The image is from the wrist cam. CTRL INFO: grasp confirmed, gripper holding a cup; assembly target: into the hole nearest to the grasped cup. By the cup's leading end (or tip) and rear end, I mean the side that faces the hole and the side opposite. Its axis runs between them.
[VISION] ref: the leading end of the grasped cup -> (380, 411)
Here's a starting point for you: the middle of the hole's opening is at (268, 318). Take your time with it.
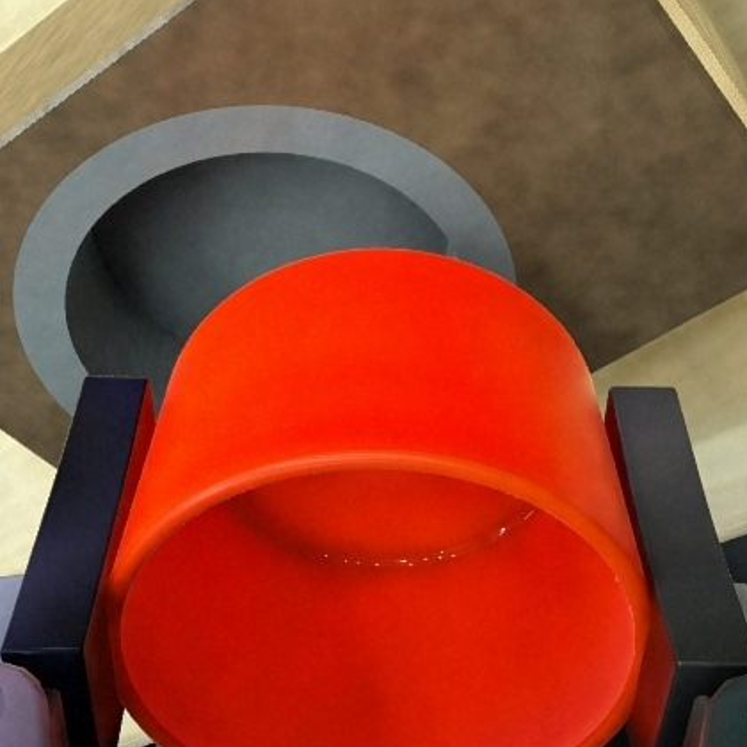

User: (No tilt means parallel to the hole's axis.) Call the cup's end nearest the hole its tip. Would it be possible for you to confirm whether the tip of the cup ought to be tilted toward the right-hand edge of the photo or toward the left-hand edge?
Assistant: It ought to be tilted toward the left-hand edge.
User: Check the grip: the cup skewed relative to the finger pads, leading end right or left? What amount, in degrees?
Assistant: 0°
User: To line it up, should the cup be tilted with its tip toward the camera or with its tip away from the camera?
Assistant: Tilt it 4° with its tip toward the camera.
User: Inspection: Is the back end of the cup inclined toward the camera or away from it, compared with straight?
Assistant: The back end is inclined 4° toward the camera.
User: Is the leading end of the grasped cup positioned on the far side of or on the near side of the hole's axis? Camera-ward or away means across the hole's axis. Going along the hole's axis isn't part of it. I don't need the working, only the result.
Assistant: Near side
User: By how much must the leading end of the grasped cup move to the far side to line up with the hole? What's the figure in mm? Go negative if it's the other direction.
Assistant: 2.6
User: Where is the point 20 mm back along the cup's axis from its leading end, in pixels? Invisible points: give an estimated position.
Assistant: (377, 539)
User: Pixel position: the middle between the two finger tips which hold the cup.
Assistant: (379, 424)
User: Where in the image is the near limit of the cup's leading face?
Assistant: (386, 240)
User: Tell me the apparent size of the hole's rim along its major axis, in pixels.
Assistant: 402
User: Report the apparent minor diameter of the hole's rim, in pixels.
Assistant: 302
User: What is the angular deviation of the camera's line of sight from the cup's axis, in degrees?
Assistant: 42
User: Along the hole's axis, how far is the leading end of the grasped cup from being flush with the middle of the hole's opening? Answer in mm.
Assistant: 20.0 mm
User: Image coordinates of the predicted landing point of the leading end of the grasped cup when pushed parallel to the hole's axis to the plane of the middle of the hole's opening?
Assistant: (373, 302)
